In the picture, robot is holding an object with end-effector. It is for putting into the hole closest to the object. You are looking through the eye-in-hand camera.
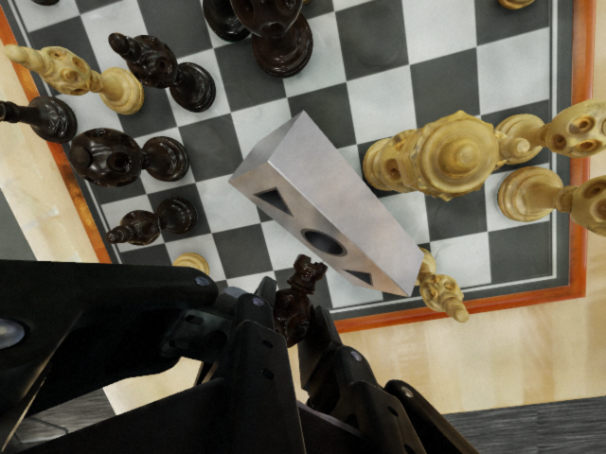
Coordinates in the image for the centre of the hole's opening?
(323, 243)
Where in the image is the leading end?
(313, 259)
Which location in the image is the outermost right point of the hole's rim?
(342, 253)
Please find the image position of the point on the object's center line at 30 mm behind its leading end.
(287, 316)
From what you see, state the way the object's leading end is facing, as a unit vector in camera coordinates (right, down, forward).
[0.42, -0.89, 0.18]
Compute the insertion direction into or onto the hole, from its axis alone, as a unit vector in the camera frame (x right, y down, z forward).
[0.46, -0.81, 0.36]
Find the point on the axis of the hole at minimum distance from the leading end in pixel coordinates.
(314, 260)
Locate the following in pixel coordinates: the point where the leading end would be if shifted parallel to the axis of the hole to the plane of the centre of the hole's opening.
(322, 241)
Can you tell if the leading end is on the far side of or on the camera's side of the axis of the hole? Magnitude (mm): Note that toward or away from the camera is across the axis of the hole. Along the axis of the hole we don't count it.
camera's side, 2 mm
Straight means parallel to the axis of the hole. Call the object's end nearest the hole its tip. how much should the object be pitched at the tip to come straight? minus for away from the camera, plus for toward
-11°
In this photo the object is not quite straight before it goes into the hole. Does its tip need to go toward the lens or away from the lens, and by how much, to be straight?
Away from the lens, 11°
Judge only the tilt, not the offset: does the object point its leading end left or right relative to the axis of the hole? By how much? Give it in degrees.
left, 3 degrees
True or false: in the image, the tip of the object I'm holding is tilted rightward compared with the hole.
False
